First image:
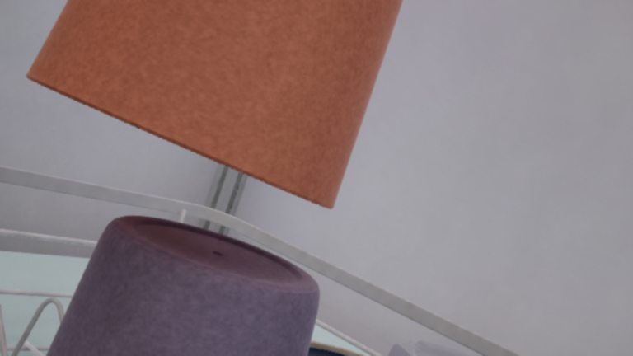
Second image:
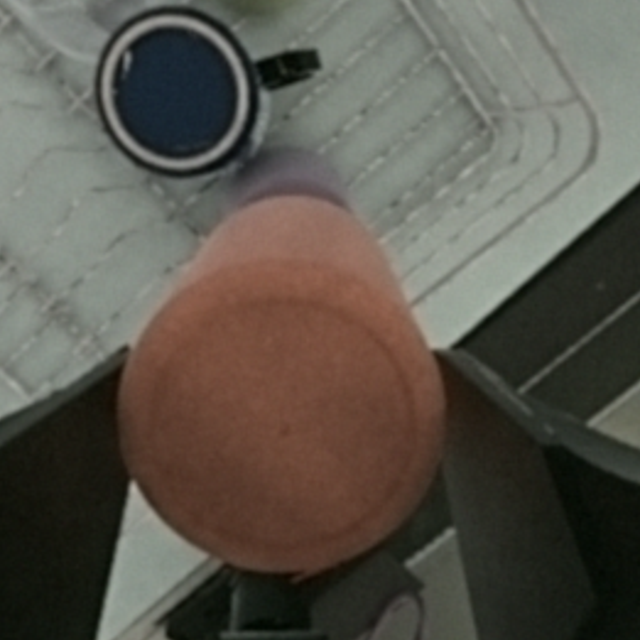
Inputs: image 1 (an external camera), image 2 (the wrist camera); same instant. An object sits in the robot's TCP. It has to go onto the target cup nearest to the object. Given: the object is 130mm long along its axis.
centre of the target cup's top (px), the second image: (295, 249)
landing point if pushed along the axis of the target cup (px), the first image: (156, 229)
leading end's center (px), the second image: (292, 300)
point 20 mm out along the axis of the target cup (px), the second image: (296, 258)
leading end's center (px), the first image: (184, 145)
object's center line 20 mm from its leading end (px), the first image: (214, 78)
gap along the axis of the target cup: 24 mm
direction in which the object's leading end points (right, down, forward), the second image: [0.01, -0.19, 0.98]
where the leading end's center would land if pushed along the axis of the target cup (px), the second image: (290, 286)
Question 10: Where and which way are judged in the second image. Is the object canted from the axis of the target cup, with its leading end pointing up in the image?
no
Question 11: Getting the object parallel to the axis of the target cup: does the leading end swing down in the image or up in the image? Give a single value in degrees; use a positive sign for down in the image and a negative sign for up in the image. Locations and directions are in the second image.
-5
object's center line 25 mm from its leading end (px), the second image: (291, 313)
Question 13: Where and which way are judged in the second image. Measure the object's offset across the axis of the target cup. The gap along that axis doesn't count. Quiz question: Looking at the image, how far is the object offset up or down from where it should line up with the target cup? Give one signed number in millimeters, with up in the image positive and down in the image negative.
-18 mm
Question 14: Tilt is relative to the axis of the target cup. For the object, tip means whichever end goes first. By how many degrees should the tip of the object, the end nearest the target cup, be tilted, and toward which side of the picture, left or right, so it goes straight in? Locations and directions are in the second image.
3° to the left
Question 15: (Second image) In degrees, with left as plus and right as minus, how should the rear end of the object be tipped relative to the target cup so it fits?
-3°
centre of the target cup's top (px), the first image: (218, 249)
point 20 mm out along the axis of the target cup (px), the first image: (242, 180)
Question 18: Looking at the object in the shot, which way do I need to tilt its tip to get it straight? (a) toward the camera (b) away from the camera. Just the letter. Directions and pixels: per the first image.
b
